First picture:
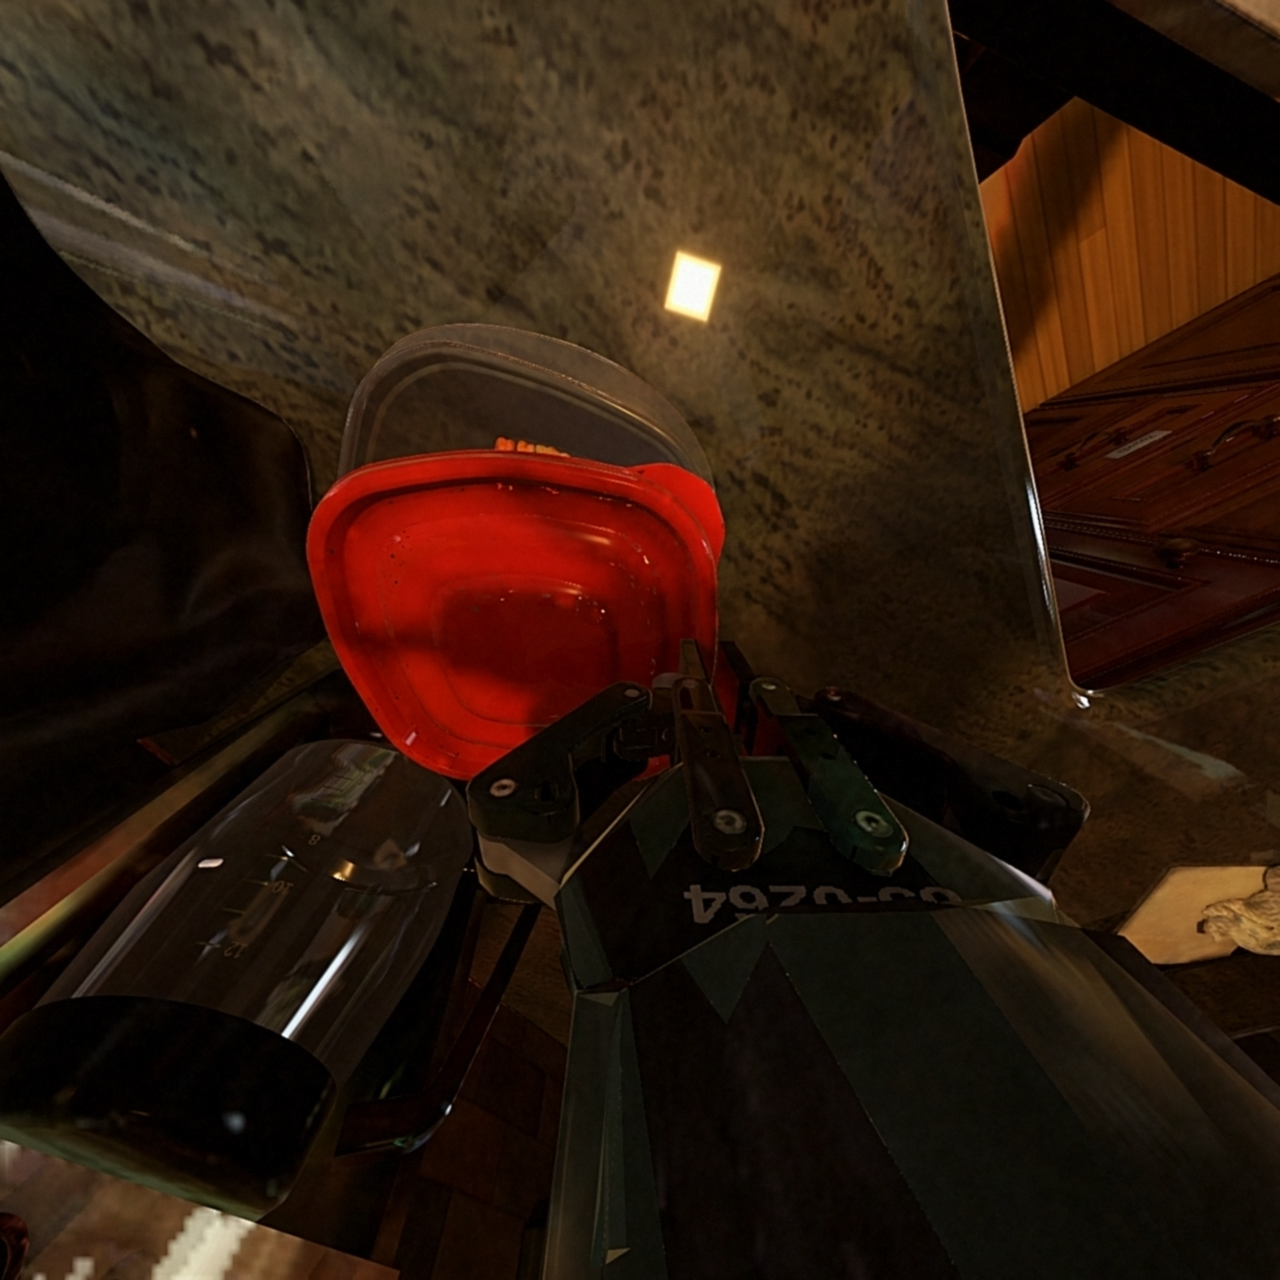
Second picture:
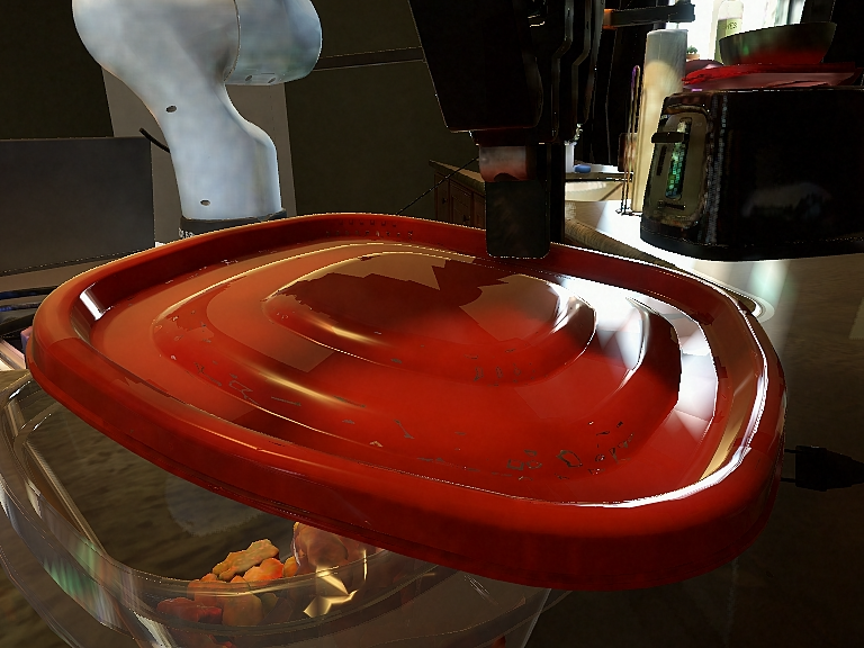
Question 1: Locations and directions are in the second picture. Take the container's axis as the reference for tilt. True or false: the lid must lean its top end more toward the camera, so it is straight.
False

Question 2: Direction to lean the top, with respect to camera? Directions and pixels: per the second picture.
Away from the camera.

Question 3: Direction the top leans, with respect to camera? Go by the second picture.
Toward the camera.

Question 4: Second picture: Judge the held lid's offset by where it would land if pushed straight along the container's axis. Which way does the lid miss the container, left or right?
right

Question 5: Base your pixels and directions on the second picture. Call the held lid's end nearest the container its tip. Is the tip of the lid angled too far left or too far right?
Too far left

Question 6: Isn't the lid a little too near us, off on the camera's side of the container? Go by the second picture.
Yes
